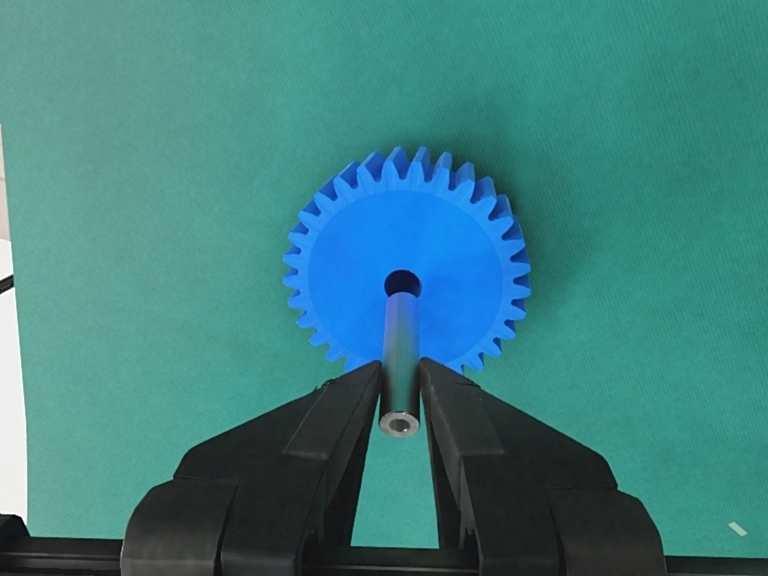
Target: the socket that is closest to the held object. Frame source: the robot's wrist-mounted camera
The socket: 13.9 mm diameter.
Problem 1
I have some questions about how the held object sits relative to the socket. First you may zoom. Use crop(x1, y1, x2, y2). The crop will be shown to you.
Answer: crop(320, 260, 470, 410)
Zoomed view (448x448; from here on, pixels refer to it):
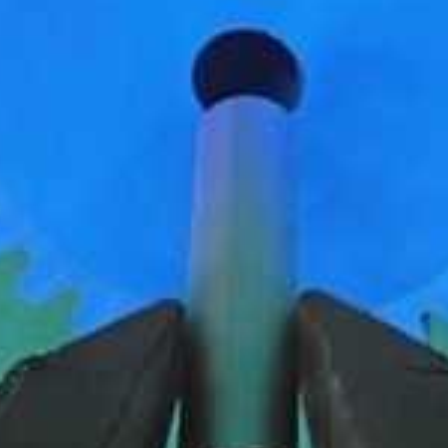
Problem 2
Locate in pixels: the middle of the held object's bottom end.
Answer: (247, 132)
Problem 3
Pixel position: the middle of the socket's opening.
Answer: (247, 80)
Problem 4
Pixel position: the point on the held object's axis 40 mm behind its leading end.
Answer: (239, 385)
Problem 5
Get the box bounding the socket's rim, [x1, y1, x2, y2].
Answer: [195, 31, 300, 127]
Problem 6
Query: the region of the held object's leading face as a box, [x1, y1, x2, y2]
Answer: [198, 94, 296, 168]
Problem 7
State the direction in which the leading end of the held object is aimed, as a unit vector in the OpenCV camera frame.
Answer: [0.05, -0.62, 0.78]
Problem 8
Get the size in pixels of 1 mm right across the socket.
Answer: 7.6
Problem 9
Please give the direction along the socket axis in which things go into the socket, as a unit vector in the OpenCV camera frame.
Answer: [0.14, -0.42, 0.90]
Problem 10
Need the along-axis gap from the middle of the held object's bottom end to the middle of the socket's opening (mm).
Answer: 14.3 mm
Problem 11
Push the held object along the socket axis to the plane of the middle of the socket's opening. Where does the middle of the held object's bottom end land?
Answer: (260, 83)
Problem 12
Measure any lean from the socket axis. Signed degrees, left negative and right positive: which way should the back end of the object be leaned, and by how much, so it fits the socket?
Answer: -8°
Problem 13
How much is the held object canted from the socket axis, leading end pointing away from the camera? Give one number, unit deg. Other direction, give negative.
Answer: -13
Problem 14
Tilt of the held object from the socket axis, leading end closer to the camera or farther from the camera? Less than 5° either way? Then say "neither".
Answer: Closer
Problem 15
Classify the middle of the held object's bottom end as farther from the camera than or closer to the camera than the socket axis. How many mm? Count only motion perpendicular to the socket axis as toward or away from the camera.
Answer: 0.0 mm
